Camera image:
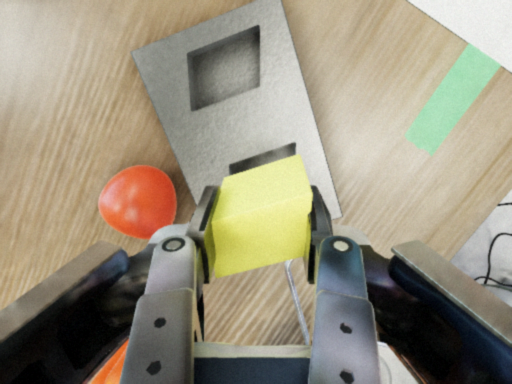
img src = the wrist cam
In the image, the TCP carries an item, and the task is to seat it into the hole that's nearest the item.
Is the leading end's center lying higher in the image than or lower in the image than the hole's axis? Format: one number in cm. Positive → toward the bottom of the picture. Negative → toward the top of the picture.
0.04
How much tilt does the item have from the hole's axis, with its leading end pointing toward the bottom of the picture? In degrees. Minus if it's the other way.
-11.1
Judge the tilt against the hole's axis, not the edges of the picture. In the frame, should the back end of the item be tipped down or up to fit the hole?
up
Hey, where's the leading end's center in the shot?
(261, 191)
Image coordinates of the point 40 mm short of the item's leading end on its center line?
(259, 239)
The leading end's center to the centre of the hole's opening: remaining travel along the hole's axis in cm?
Hard to tell when looking along the axis: roughly 1.50 to 3.30 cm. A look from the side would help.
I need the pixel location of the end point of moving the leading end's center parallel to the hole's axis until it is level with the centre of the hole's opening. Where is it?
(261, 179)
